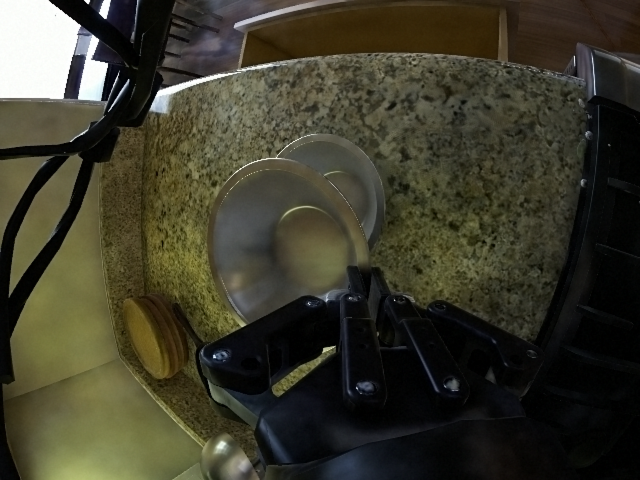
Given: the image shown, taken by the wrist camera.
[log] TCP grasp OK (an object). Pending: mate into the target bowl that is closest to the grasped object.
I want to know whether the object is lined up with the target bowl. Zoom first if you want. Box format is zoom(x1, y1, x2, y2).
zoom(190, 70, 510, 390)
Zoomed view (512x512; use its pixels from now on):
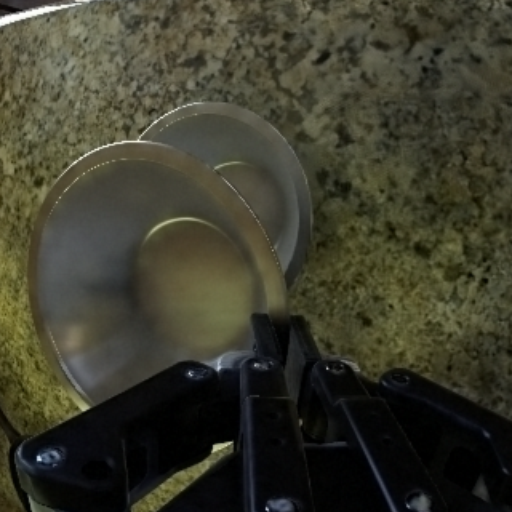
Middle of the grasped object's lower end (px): [191, 287]
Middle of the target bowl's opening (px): [200, 216]
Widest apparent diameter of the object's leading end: 147 px
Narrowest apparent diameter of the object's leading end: 121 px
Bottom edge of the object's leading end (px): [206, 357]
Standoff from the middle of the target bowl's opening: 46.5 mm
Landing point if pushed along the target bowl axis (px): [234, 273]
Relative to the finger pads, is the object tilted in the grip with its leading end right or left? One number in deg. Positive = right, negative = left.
30
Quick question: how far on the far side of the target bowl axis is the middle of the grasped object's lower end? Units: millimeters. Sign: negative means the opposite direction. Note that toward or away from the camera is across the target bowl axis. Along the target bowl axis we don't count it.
-15.5
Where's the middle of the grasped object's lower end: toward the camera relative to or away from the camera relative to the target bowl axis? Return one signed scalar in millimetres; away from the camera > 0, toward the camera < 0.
-15.5
